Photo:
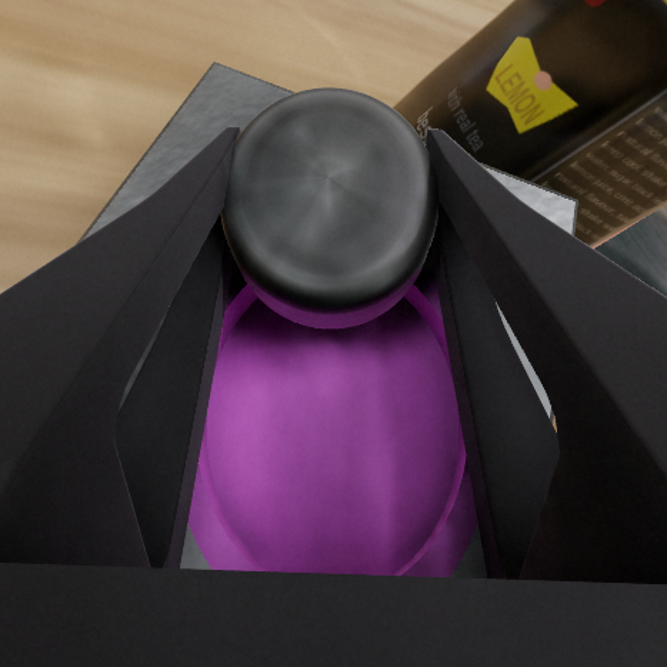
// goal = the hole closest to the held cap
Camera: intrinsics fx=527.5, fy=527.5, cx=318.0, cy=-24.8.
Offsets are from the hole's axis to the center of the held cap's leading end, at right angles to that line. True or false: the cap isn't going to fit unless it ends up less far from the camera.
True
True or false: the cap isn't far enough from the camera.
False
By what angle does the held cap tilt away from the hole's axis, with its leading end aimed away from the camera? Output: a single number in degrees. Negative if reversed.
5
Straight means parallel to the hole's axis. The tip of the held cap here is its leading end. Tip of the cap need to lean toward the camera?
Yes
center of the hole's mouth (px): (330, 390)
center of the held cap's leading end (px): (329, 211)
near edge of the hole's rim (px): (343, 598)
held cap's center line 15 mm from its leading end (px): (328, 183)
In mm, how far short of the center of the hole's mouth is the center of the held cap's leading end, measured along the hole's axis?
Hard to tell from nearly end-on: roughly 0 to 5 mm. A look from the side would help.
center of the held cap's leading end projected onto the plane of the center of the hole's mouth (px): (329, 217)
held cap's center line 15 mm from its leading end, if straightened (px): (327, 177)
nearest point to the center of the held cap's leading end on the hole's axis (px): (329, 387)
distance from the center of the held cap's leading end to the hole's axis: 29.4 mm
